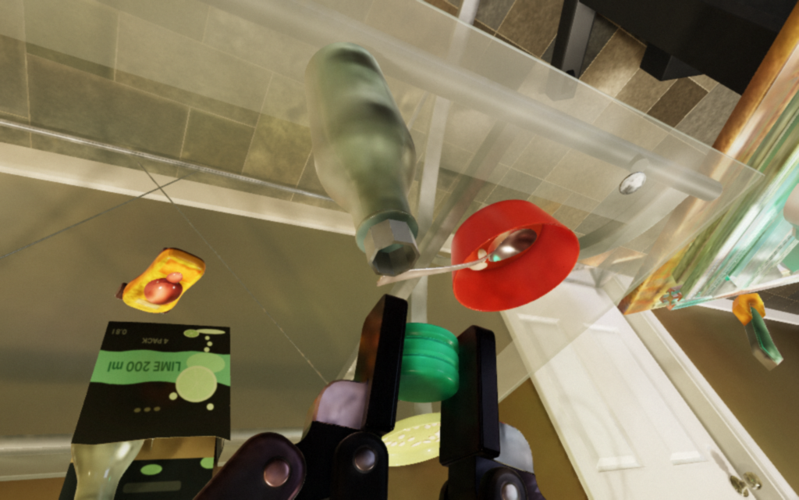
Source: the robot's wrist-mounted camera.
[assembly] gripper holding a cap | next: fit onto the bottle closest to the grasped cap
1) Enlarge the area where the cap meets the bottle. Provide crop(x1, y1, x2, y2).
crop(320, 200, 540, 420)
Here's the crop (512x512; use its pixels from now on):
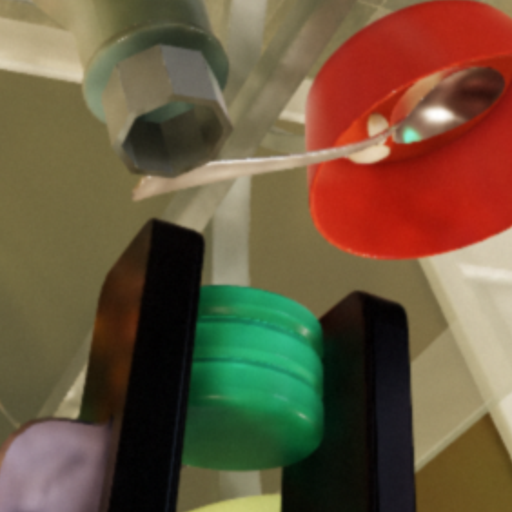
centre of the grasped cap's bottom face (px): (229, 329)
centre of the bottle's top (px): (173, 138)
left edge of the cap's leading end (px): (140, 329)
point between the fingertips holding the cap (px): (253, 291)
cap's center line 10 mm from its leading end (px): (226, 398)
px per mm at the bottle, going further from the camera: 4.1
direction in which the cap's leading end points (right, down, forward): [0.08, -0.77, 0.63]
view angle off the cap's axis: 63 degrees
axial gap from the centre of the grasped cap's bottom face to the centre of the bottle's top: 36.6 mm
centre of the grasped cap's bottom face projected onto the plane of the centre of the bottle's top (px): (174, 138)
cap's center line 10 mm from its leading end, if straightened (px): (248, 394)
